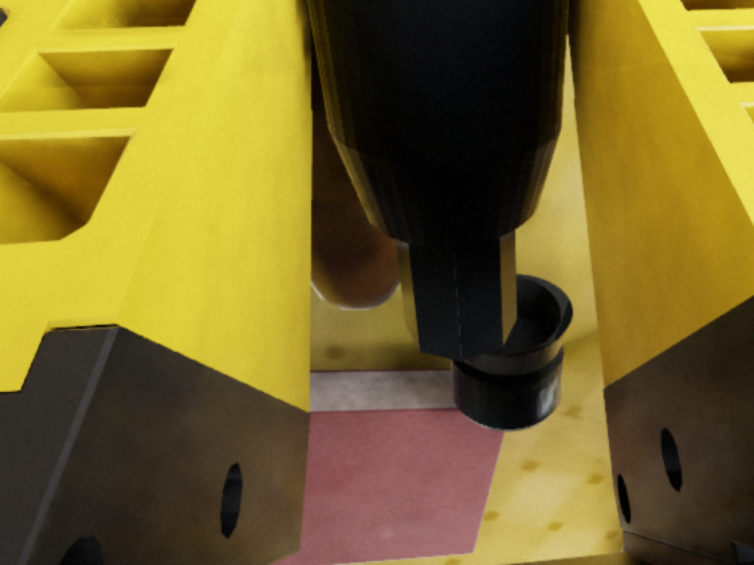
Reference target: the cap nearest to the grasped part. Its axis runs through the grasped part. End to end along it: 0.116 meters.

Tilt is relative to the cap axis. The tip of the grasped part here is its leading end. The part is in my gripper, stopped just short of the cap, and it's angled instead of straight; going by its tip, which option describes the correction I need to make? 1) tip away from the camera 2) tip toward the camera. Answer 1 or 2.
1
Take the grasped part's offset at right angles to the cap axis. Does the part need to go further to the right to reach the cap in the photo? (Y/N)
Y
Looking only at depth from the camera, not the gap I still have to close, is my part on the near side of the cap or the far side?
It's on the near side.
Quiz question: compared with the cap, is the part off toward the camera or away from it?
Toward it
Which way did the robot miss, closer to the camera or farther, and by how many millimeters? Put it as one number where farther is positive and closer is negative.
-17.7 mm
